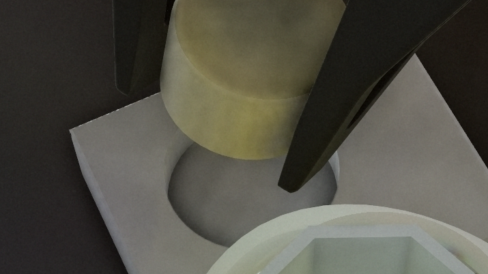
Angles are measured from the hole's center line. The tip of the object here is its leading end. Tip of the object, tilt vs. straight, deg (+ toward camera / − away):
2.7°

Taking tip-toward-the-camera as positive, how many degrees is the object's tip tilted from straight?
2.7 degrees

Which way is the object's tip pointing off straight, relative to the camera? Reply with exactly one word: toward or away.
toward

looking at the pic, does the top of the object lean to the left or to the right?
right
